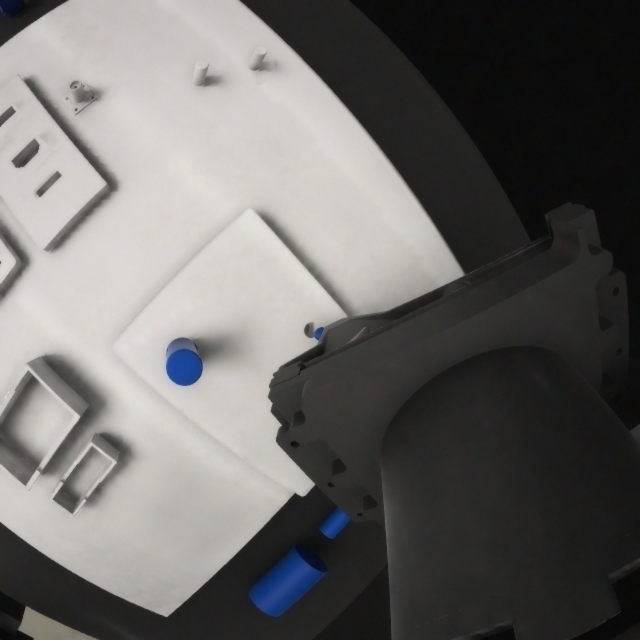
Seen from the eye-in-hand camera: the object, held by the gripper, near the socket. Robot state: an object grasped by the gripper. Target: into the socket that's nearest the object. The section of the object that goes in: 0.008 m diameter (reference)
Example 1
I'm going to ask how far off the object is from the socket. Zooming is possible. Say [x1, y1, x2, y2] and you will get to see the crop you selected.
[240, 310, 340, 410]
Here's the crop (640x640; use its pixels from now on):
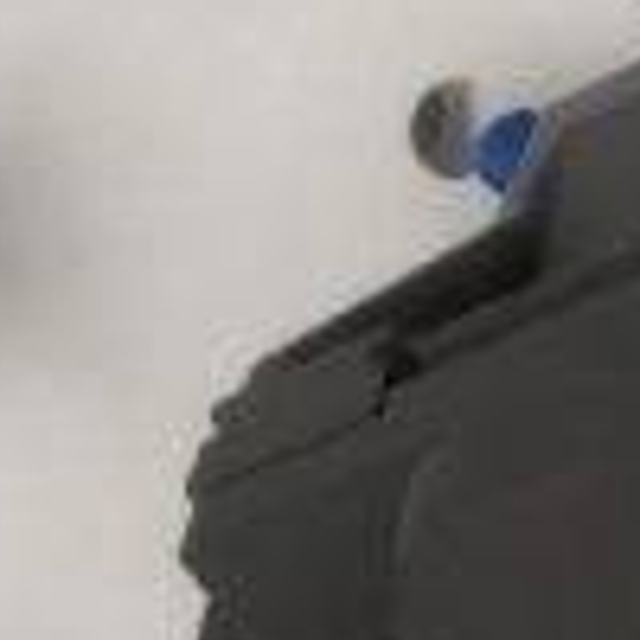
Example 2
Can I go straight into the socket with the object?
No. Tilt the object's rear end 5 degrees toward the top of the picture and 2 degrees to the near side, pivoting on its leading end. Move the object 0.8 mm toward the top of the picture and 3.9 mm to the near side. Then guide it straight in.
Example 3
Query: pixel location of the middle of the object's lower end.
(515, 152)
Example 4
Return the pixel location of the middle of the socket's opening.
(458, 129)
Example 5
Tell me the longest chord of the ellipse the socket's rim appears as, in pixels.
100 px
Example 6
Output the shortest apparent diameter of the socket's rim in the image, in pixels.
90 px
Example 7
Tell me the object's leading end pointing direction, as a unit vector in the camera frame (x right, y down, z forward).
[-0.44, -0.16, 0.88]
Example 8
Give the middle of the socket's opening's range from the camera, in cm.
19.1 cm
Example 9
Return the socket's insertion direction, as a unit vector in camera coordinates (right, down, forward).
[-0.42, -0.07, 0.90]
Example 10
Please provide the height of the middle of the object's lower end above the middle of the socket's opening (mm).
4.4 mm
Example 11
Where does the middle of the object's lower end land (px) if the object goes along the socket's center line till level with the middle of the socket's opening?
(494, 147)
